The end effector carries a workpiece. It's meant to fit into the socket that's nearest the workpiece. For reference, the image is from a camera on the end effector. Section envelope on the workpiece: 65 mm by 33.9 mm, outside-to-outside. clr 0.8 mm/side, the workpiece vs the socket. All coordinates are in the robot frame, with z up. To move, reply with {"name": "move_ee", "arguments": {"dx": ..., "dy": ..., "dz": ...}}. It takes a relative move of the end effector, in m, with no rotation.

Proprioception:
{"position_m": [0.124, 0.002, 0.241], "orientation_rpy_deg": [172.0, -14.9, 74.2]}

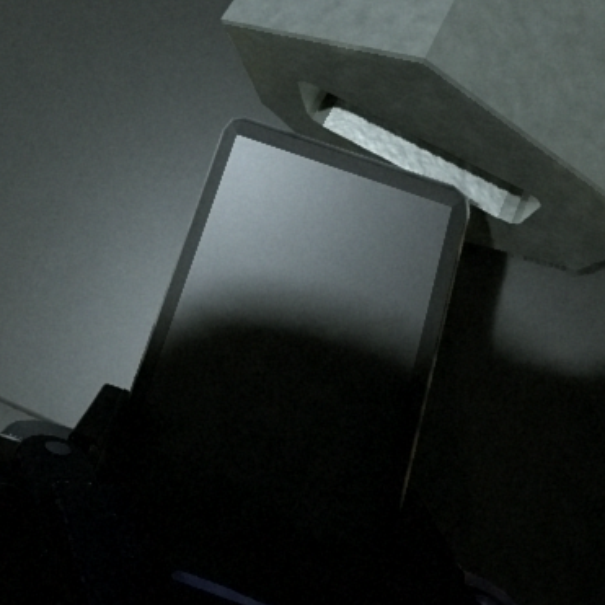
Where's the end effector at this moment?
[0.124, 0.002, 0.241]
